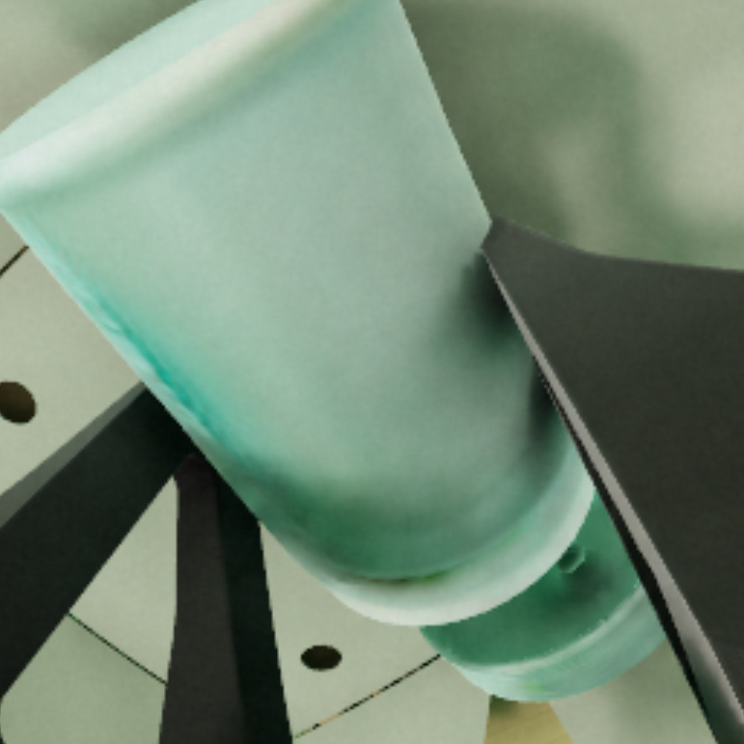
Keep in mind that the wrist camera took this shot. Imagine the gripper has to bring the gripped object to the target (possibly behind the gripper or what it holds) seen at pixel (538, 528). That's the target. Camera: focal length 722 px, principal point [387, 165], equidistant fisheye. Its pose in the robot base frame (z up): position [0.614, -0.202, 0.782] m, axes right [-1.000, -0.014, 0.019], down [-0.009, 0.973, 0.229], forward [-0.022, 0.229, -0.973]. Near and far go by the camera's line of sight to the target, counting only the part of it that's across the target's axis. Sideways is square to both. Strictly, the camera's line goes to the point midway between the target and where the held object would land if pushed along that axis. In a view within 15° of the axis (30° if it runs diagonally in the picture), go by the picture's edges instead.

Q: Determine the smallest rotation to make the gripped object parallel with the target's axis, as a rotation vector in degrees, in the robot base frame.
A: [8, 6, 13]
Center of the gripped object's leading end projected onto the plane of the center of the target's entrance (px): [503, 542]
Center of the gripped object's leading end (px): [446, 489]
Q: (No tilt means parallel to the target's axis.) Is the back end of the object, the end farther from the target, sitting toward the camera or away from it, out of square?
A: Toward the camera
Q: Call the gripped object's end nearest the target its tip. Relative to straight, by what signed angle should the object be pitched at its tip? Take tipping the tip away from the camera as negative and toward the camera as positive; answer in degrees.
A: +14°
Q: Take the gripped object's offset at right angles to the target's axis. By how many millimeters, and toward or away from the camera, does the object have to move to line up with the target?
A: 4 mm toward the camera.
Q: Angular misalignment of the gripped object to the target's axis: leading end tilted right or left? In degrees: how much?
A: 8 degrees left
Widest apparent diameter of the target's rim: 302 px
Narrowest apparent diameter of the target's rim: 191 px
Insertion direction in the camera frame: [0.63, 0.75, 0.19]
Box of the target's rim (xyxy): [418, 412, 675, 661]
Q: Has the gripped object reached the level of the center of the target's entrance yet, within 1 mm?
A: No
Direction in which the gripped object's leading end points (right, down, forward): [0.43, 0.82, 0.38]
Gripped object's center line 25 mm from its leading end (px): [374, 382]
